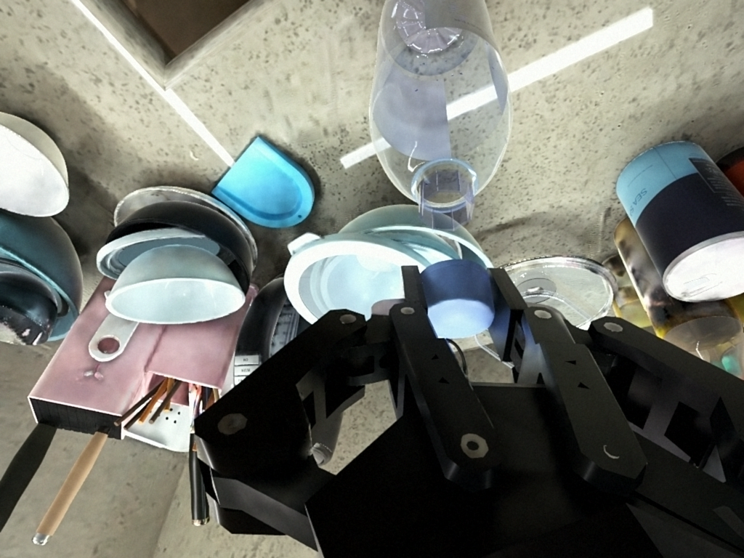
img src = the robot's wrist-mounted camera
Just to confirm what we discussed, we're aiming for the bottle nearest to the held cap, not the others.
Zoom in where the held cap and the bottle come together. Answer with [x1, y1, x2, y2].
[310, 150, 550, 390]
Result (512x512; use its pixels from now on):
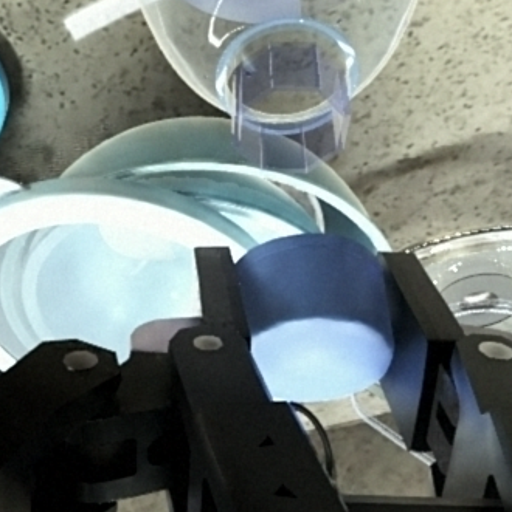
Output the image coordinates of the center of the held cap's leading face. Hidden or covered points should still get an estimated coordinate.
(303, 282)
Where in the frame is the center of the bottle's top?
(290, 131)
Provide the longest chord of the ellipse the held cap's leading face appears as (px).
157 px
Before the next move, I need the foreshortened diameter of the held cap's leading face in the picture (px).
94 px
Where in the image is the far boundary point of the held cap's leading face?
(306, 326)
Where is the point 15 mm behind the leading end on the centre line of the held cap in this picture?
(309, 347)
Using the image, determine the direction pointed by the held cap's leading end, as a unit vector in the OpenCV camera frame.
[0.04, -0.78, 0.62]
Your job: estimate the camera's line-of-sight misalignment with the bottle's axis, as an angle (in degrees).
40°
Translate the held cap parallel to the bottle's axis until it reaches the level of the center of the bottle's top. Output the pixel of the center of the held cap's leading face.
(295, 178)
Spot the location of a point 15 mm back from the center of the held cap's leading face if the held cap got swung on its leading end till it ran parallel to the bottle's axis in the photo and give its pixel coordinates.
(308, 345)
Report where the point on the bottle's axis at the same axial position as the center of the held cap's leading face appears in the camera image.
(298, 236)
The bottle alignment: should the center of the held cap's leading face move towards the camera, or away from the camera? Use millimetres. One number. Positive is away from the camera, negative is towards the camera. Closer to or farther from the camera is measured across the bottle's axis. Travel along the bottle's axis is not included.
-13.4
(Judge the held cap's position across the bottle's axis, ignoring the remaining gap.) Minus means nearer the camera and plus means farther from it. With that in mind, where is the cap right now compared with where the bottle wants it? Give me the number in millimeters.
+13.4 mm
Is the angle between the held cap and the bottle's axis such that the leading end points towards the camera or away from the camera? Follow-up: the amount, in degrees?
towards, 2°
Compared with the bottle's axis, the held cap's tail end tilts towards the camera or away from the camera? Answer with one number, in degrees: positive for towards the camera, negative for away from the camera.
-2
